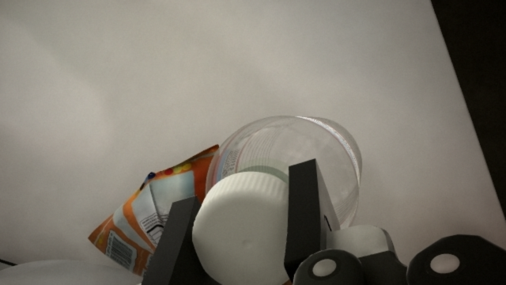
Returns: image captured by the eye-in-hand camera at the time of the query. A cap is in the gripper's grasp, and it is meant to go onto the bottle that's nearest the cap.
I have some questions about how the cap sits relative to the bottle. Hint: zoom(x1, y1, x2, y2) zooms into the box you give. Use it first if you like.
zoom(120, 35, 370, 285)
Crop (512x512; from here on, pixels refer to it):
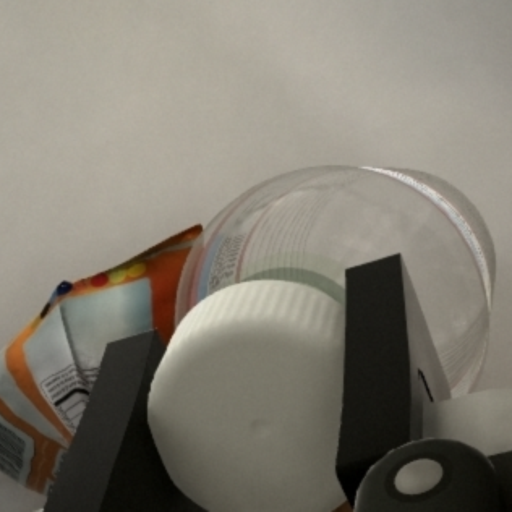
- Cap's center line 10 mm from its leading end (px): (261,423)
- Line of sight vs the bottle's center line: 15.6 degrees
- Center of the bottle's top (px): (287,354)
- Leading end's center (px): (273,384)

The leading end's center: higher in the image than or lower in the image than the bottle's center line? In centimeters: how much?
Higher, 0.29 cm

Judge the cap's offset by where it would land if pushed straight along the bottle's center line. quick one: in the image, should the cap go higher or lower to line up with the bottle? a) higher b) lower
b
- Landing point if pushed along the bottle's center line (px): (326,338)
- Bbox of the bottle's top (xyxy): [204, 267, 373, 440]
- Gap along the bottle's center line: 3.84 cm

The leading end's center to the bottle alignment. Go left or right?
Left

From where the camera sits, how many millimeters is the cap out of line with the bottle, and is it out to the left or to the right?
6.5 mm, to the right

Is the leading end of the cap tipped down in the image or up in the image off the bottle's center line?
Up

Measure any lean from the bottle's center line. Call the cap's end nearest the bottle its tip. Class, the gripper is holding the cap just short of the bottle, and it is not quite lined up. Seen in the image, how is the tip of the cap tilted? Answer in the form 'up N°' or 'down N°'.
up 14.9°
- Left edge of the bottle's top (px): (203,351)

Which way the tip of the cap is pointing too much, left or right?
It points too much to the left.

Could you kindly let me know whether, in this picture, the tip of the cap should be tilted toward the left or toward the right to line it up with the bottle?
The tip should be tilted toward the right.
